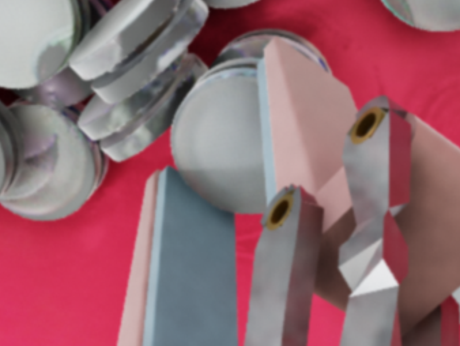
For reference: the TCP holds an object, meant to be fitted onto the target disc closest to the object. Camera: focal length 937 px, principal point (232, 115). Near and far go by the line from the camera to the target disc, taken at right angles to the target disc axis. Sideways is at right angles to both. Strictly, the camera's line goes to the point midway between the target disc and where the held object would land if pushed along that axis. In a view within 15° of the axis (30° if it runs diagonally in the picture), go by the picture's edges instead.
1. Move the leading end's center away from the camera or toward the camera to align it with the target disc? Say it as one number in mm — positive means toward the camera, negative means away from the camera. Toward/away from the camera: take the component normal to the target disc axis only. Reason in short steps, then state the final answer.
Leading end at (253, 125), target disc at (264, 104)
Gap along the axis ≈ 18.4 mm
Pushed straight on, it lands at (264, 103)
Its miss has a component of 0.8 px toward the camera
Scale that way ≈ 3.82 px/mm
Offset = 0.8 / 3.82 = 0.2 mm
=> -0.2
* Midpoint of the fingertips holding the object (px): (245, 140)
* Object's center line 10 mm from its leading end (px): (246, 142)
